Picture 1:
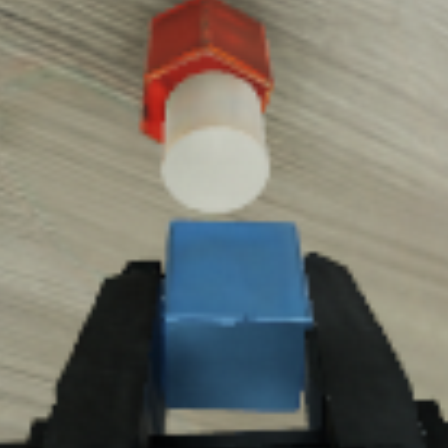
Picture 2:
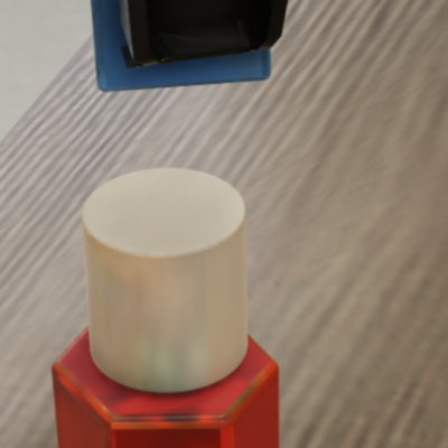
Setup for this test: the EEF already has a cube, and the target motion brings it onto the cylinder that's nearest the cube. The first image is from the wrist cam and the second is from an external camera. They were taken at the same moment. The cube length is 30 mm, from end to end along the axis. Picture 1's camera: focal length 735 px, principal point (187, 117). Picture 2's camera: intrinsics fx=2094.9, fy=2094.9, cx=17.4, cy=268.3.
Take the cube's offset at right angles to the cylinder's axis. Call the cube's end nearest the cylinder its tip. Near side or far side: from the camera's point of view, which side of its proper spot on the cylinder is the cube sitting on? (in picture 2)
Far side
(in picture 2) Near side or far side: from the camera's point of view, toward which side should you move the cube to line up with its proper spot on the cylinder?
Near side
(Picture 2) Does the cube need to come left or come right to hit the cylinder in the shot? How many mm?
Left, 3.9 mm
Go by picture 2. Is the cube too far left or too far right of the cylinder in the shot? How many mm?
Right, 3.9 mm
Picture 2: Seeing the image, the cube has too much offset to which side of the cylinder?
The right
